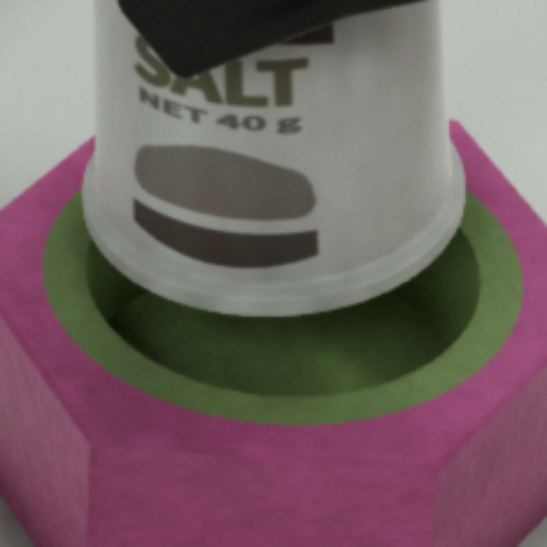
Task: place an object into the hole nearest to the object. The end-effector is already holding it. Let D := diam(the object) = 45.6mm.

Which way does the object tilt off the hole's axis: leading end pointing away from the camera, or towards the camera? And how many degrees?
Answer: Away, 1°
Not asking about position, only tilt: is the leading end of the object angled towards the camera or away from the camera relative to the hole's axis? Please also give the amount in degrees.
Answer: Away, 1°
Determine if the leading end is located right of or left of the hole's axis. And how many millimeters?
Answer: Left, 1.7 mm
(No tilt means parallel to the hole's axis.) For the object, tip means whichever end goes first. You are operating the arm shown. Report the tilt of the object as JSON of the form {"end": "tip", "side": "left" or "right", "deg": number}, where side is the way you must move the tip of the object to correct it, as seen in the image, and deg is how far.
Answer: {"end": "tip", "side": "left", "deg": 5}
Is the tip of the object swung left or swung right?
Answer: It's swung right.
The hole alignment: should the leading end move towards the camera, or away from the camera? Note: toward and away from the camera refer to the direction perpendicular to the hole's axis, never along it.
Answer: Towards
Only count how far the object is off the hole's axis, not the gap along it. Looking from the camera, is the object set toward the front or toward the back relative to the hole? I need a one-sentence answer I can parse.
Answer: It is set toward the back.
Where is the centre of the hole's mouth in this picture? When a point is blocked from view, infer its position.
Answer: [284, 270]
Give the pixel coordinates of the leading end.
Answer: [274, 199]
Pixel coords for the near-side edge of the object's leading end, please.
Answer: [267, 319]
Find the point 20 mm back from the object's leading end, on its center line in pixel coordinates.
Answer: [269, 64]
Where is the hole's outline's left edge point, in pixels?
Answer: [85, 257]
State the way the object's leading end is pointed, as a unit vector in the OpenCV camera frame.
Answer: [-0.03, 0.78, 0.63]
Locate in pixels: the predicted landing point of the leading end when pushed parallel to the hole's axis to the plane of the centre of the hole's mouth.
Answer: [273, 226]
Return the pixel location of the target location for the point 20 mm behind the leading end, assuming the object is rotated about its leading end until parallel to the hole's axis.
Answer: [283, 63]
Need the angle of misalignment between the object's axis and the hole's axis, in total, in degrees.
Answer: 5°
